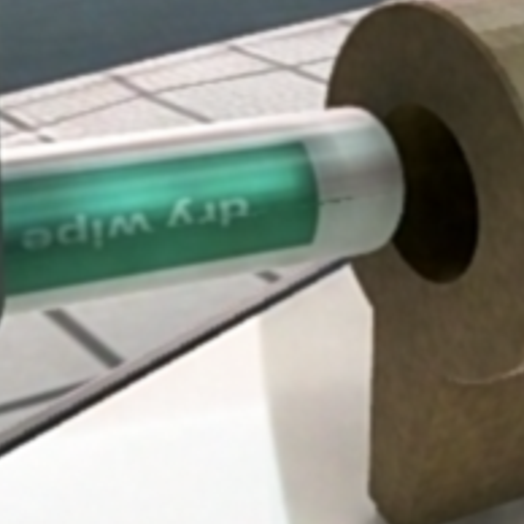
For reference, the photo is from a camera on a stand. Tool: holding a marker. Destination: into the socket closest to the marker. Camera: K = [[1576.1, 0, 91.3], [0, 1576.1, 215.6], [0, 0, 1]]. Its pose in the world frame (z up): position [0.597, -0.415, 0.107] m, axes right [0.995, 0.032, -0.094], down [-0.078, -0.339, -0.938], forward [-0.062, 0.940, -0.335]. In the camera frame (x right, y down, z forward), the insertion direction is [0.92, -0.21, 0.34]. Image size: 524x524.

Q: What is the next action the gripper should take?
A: Tilt the marker's tail end 3.9° down in the image and 6.5° away from the camera, pivoting on its leading end. Move the marker 0.0029 m down in the image and 0.0026 m toward the camera. Then guide it straight in.

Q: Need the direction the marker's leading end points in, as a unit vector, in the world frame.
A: [0.87, 0.49, -0.11]

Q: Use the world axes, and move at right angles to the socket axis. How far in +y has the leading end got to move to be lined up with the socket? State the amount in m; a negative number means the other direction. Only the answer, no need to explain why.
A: -0.0032

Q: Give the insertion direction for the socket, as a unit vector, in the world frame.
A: [0.91, 0.42, 0.00]

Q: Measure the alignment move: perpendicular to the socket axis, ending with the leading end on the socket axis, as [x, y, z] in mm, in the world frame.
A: [1.5, -3.2, -1.7]

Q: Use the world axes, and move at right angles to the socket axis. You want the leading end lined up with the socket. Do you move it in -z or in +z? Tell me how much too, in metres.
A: -z, 0.0017 m

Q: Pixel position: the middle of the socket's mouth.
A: x=423, y=194

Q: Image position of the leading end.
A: x=364, y=178

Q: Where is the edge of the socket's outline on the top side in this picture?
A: x=400, y=103

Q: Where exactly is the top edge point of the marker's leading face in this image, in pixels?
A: x=350, y=107

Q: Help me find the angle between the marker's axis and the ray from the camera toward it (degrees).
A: 53.8°

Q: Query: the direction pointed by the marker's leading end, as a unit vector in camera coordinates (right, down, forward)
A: [0.89, -0.13, 0.44]

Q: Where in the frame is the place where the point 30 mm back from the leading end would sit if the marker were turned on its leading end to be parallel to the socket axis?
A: x=97, y=242

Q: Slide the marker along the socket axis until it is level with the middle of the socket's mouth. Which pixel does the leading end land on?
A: x=403, y=169

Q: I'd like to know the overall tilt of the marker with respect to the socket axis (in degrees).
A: 7.6°
